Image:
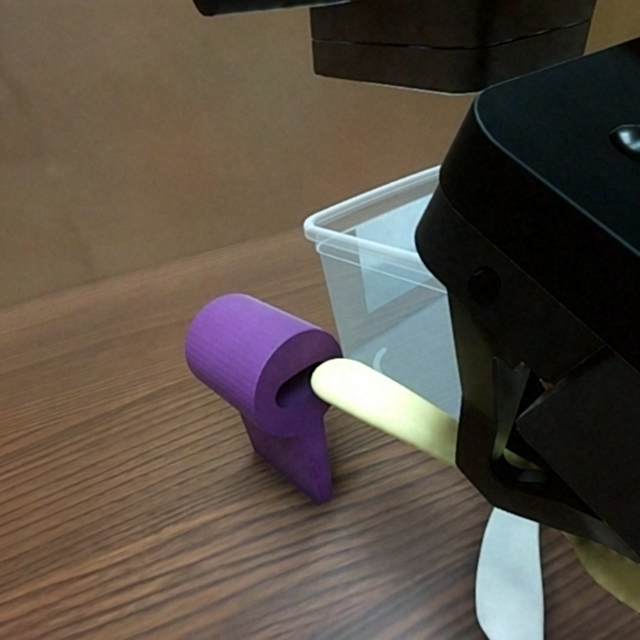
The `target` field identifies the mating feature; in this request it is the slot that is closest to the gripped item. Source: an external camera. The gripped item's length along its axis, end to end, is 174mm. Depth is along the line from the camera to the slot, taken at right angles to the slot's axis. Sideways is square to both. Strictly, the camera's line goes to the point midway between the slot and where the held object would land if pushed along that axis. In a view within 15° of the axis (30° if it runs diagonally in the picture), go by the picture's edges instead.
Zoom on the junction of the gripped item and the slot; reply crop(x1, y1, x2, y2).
crop(180, 250, 490, 560)
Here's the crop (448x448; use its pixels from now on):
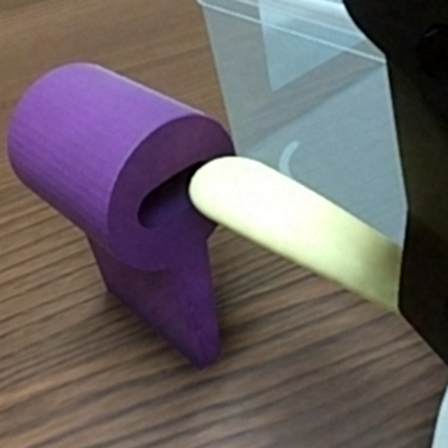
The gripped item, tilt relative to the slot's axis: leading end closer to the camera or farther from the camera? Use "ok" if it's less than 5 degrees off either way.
ok
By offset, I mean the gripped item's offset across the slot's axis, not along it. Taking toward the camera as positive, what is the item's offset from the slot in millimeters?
-2.3 mm
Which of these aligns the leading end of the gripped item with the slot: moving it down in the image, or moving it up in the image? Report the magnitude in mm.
down, 8.7 mm
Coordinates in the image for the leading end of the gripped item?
[203, 172]
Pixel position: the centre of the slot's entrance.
[177, 194]
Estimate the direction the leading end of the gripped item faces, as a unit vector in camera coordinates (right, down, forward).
[-0.65, -0.28, 0.71]
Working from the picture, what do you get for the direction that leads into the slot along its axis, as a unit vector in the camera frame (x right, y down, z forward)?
[-0.66, -0.29, 0.69]
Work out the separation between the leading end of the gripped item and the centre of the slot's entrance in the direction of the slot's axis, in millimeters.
2.5 mm
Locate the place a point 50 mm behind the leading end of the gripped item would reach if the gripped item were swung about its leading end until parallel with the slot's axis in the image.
[354, 254]
